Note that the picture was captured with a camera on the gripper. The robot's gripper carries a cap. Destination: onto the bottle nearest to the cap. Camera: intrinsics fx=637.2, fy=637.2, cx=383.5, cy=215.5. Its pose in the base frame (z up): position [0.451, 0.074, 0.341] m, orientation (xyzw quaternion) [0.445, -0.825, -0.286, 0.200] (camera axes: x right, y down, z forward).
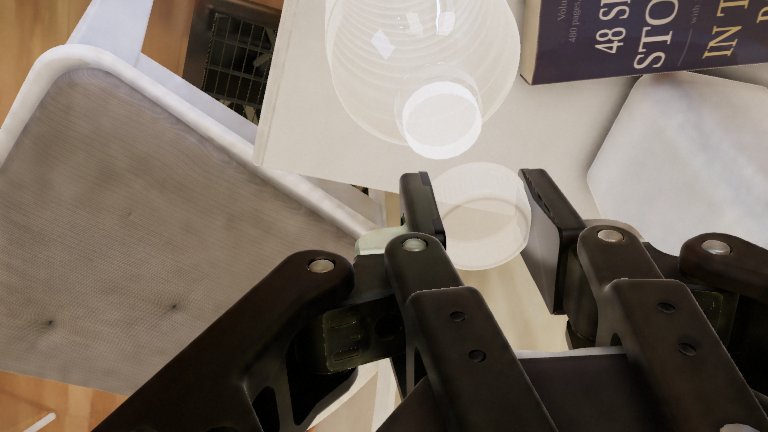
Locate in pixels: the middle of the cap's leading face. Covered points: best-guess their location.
[473, 205]
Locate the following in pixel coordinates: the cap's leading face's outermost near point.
[462, 164]
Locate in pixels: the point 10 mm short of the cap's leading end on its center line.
[480, 230]
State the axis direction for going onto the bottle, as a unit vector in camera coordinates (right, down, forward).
[-0.08, -0.65, 0.76]
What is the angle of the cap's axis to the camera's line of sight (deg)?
42
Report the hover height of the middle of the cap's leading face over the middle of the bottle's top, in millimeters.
24
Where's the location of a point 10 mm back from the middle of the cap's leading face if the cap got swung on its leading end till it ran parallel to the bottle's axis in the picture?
[480, 230]
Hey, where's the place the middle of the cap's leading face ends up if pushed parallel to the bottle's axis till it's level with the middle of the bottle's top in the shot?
[458, 152]
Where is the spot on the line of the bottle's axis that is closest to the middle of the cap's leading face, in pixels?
[457, 180]
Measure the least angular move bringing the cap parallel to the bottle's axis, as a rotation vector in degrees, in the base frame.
[1, 0, 0]
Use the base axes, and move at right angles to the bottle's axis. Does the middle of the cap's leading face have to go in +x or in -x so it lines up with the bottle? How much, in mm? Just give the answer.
10 mm +x
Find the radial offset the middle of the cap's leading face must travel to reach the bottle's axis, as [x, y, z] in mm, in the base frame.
[9.8, -0.3, 0.0]
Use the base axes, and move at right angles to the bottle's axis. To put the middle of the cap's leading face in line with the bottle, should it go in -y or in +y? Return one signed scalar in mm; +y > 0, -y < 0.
0
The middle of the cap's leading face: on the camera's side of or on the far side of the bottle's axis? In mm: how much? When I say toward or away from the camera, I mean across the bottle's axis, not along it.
10 mm to the far side
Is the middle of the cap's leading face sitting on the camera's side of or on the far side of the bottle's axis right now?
Far side
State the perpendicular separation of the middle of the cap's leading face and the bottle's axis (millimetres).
10
